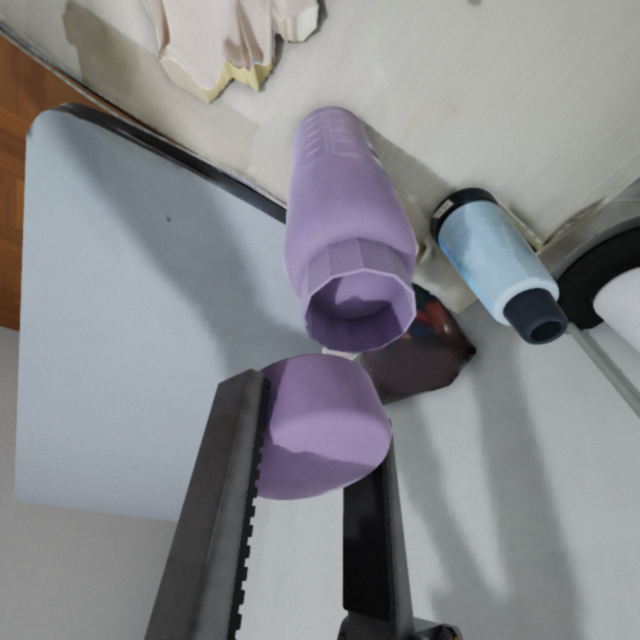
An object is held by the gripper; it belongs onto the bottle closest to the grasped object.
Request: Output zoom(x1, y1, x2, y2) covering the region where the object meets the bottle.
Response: zoom(180, 190, 530, 540)
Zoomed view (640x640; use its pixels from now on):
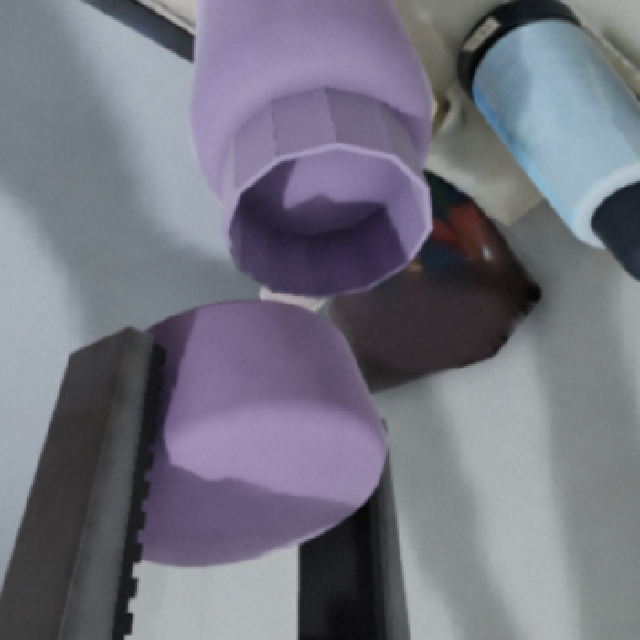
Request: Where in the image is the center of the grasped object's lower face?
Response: [226, 385]
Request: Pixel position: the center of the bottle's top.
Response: [327, 230]
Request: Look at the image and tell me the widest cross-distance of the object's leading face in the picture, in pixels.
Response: 259
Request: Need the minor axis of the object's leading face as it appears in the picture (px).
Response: 151
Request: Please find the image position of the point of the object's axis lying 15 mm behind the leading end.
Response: [239, 448]
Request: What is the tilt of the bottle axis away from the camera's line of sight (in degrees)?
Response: 44
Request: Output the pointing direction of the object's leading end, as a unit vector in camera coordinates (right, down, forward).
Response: [-0.22, -0.64, 0.73]
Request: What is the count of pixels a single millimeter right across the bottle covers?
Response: 4.2
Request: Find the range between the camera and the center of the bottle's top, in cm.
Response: 14.0 cm
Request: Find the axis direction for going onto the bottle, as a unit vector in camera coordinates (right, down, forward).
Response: [-0.03, -0.69, 0.72]
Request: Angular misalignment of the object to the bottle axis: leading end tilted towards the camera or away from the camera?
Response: Away
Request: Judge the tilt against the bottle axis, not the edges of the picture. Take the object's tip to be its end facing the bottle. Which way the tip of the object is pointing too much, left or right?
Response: It points too much to the left.
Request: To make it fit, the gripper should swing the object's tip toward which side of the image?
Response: Right
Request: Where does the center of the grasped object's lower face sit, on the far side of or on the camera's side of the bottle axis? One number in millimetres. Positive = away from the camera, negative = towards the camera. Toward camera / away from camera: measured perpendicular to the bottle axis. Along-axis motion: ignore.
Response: +15
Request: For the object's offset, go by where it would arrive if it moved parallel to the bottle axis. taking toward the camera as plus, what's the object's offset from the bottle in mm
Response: -15 mm
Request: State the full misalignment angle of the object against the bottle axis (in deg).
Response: 11
